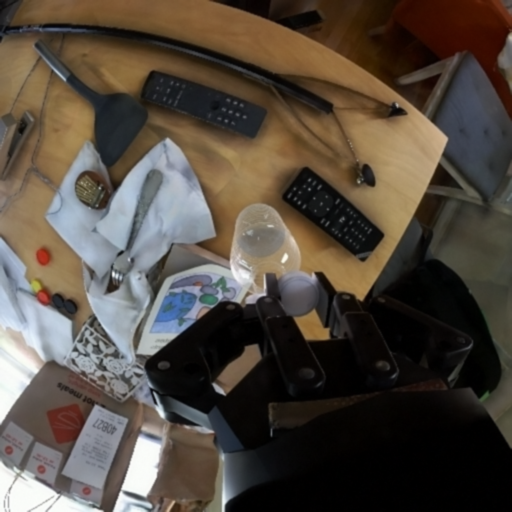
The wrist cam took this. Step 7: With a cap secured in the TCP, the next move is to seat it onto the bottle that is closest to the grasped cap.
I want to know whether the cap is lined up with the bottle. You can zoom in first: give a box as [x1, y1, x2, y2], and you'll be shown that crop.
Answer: [230, 220, 360, 350]
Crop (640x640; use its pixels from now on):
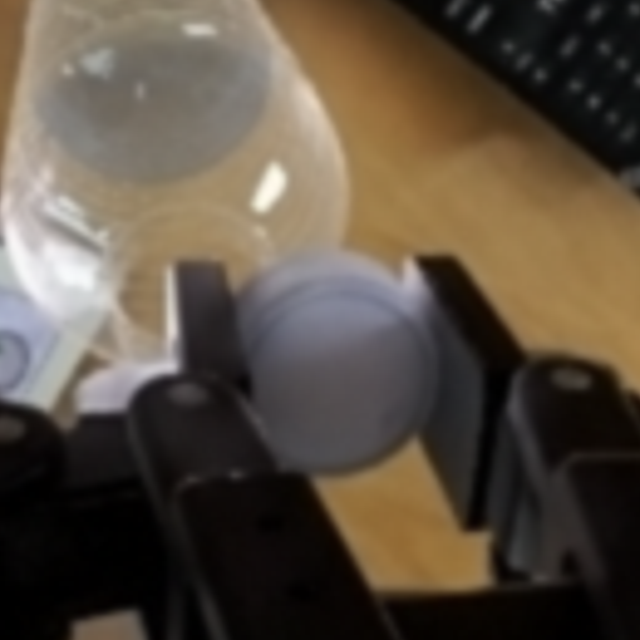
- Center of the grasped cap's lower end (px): x=318, y=352
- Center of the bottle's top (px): x=189, y=288
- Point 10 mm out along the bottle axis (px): x=194, y=317
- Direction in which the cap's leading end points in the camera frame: [-0.03, -0.20, 0.98]
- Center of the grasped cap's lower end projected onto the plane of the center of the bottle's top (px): x=287, y=267
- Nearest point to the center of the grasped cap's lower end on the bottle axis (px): x=205, y=376
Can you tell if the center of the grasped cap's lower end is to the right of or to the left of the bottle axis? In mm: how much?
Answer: 15.1 mm right
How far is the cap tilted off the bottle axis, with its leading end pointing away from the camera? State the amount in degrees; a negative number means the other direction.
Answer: 8
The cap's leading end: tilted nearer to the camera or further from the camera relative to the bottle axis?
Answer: Further
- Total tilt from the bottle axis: 8°
